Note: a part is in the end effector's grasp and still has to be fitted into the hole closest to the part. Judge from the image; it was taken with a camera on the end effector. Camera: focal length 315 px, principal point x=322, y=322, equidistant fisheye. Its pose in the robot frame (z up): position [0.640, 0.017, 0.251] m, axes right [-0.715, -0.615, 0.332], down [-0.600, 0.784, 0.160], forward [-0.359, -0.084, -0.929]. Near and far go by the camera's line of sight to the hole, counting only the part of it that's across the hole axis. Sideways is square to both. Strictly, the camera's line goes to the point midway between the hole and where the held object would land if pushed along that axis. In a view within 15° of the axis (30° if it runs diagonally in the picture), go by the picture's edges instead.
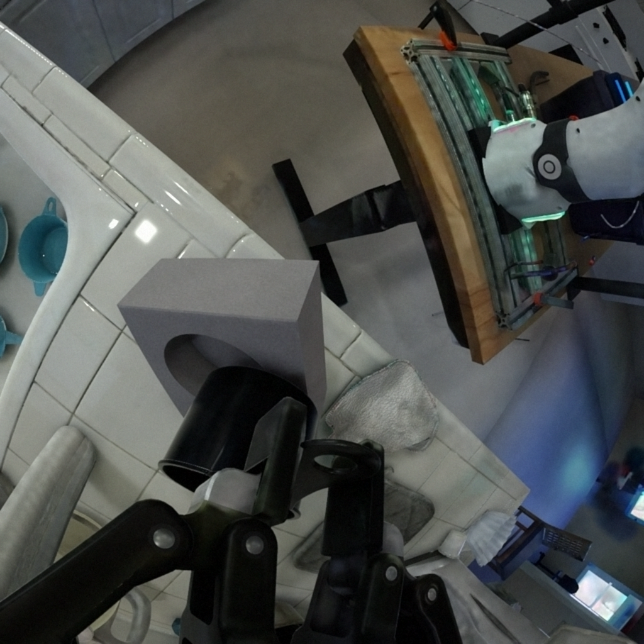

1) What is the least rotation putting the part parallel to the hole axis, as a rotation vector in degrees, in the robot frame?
[2, 0, 0]

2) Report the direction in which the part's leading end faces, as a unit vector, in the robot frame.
[0.01, -0.71, -0.70]

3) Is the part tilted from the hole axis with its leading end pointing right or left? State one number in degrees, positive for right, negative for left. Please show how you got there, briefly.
Leading end at x=261, y=401
30 mm back along its center line: x=244, y=445
If it were straight, that would be at x=245, y=444
The difference has a component of 0.3 px left
At about 1.83 px/mm, that's 0.3 / 1.83 = 0.2 mm
Its back end leans asin(0.2 / 30) = 0° that way
Answer: 0

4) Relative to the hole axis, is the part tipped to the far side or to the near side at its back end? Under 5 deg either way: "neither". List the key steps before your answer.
Leading end at x=261, y=401
30 mm back along its center line: x=244, y=445
If it were straight, that would be at x=245, y=444
The difference has a component of 0.8 px to the far side
At about 0.68 px/mm, that's 0.8 / 0.68 = 1.2 mm
Its back end leans asin(1.2 / 30) = 2° that way, so its leading end points to the near side
Answer: neither

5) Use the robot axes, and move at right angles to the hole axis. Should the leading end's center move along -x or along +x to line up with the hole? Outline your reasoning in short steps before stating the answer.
Move right ≈ -29.6 mm, along [-0.95, -0.24, 0.22]
Move to the far side ≈ 3.2 mm, along [-0.33, 0.69, -0.65]
x: -29.6 × -0.95 + 3.2 × -0.33 = 27.1 mm
Answer: +x

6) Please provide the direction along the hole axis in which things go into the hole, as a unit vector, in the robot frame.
[0.00, -0.68, -0.73]
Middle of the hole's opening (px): x=217, y=378
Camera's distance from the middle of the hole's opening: 19.5 cm
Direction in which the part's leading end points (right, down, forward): [0.20, -0.67, 0.71]
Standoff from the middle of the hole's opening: 3.7 mm
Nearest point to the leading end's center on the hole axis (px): x=214, y=383
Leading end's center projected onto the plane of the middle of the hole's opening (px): x=263, y=396
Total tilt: 2 deg
